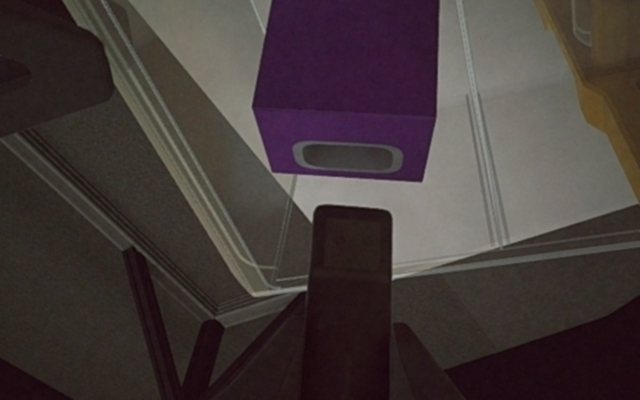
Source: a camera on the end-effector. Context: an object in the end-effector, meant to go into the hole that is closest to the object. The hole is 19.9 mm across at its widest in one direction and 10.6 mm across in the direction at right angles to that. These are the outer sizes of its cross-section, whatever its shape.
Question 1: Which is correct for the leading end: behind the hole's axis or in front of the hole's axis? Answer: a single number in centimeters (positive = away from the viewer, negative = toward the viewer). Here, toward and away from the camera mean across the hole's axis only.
1.18
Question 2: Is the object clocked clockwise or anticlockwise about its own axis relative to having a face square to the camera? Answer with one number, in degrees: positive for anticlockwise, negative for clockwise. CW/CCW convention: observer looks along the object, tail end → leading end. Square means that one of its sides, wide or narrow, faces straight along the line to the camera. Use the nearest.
-6
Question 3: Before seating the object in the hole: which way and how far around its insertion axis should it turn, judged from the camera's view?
counterclockwise 7°
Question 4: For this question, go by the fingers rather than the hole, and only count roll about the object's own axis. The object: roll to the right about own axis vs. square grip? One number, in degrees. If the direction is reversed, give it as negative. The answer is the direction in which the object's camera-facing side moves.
5
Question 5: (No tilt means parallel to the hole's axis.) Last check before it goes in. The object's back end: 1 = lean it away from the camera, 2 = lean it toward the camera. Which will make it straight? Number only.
1
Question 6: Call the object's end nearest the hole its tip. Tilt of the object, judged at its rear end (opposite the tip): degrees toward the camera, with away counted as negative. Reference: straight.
4°
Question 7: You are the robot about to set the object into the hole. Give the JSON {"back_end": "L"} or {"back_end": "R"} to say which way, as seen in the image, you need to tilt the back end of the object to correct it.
{"back_end": "L"}
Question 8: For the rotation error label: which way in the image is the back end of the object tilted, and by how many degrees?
Right, 2°
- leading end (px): [352, 212]
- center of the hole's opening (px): [347, 157]
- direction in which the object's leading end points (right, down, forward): [0.07, -0.88, 0.47]
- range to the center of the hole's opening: 12.5 cm
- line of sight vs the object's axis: 63°
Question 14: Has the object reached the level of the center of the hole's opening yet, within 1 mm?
no
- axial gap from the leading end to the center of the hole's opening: 0.79 cm
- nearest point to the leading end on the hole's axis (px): [344, 189]
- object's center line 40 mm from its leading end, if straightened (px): [336, 392]
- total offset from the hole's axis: 1.20 cm
